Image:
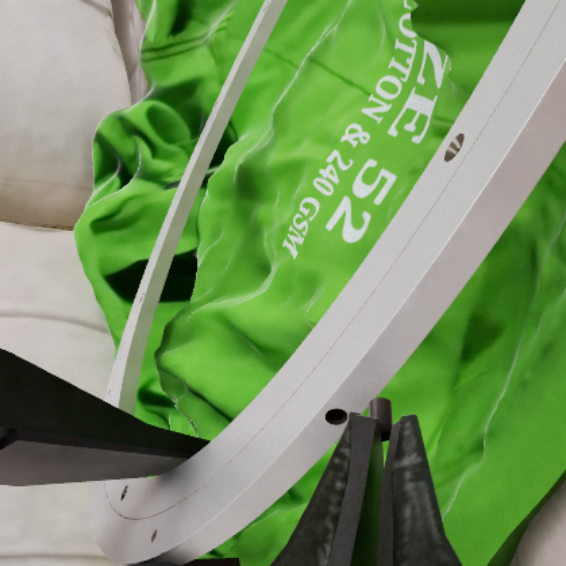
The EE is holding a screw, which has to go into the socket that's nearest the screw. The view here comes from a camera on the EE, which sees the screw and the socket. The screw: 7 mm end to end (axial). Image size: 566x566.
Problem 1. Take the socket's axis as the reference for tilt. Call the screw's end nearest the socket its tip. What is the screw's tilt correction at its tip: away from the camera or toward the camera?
The tip needs 13° away from the camera.

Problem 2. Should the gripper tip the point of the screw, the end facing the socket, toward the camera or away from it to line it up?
Away from it

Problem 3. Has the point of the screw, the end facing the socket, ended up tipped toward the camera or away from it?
Toward the camera

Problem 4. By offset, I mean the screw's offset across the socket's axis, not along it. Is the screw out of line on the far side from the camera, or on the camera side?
On the camera side, 6.4 mm.

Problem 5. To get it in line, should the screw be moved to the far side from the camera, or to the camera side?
To the far side from the camera, 6.4 mm.

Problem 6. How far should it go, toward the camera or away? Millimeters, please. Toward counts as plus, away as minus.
-6.4 mm

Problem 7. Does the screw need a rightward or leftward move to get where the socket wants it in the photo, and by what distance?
Leftward, 8.4 mm

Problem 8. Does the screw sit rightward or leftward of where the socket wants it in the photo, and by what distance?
Rightward, 8.4 mm

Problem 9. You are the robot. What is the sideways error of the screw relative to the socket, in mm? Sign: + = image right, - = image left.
+8.4 mm
